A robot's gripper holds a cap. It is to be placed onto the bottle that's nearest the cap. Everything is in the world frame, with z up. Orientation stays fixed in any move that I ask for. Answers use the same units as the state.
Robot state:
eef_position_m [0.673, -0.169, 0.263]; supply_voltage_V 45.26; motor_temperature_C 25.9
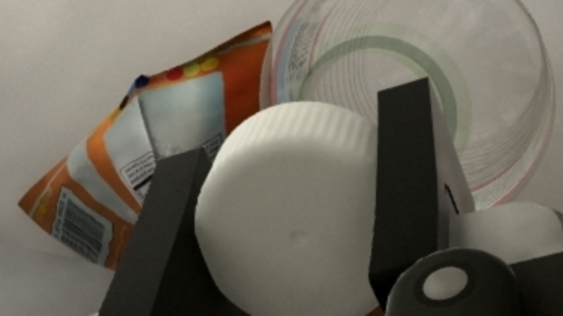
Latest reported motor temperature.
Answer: 25.9 C
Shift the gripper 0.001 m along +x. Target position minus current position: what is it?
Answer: [0.001, 0.000, 0.000]
